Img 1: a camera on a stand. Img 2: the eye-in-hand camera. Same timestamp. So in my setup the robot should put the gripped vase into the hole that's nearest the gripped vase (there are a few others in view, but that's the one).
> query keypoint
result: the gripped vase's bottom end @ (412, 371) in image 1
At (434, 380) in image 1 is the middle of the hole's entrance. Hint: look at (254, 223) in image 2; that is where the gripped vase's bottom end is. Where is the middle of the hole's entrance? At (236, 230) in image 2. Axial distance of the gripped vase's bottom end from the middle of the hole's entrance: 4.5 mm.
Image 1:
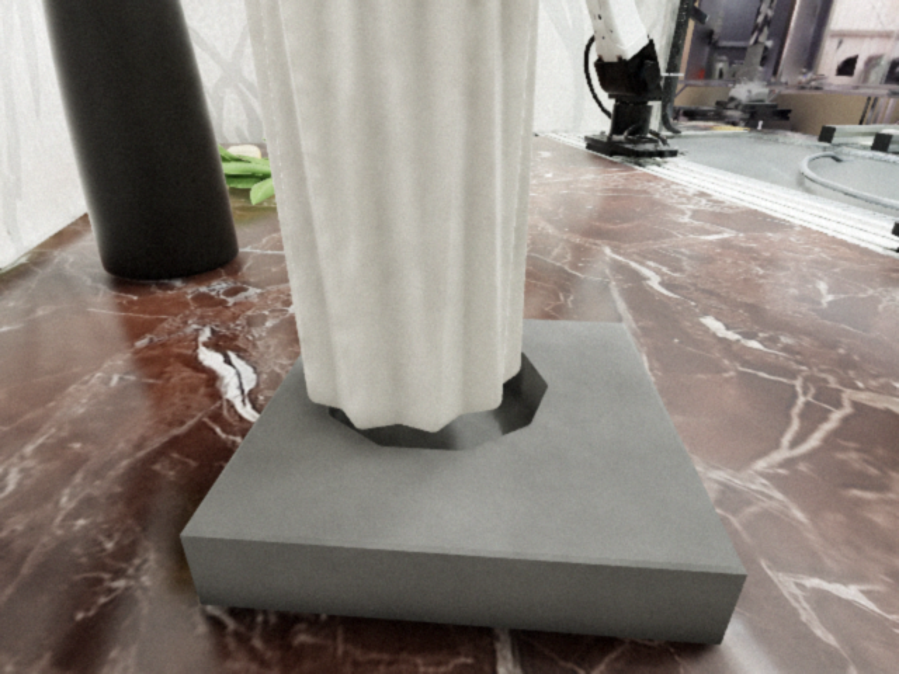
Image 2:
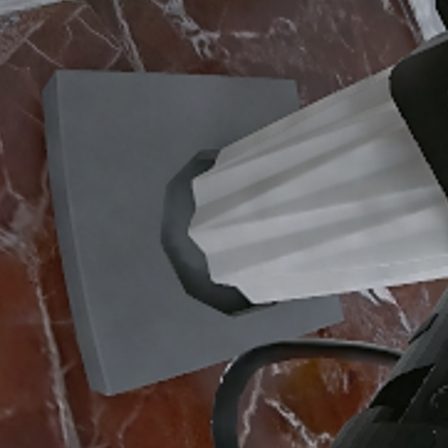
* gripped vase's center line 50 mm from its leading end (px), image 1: (407, 249)

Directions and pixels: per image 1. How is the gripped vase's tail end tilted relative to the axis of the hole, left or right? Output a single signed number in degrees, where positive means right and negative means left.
-1
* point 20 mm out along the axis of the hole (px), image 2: (258, 224)
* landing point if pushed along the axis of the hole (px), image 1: (413, 381)

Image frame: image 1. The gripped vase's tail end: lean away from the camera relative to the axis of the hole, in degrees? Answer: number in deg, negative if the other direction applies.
-1
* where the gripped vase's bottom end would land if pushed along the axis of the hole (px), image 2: (249, 224)
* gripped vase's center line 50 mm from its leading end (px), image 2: (315, 204)

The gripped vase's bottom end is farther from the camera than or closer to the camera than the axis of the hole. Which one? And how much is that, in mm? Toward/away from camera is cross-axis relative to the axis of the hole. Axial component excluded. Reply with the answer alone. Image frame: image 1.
closer, 0.7 mm
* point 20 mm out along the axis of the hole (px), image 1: (434, 335)

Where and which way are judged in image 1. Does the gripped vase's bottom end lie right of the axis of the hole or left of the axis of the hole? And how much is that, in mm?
left, 8.6 mm

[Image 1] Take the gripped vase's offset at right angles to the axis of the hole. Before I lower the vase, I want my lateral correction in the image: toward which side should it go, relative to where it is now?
The right.
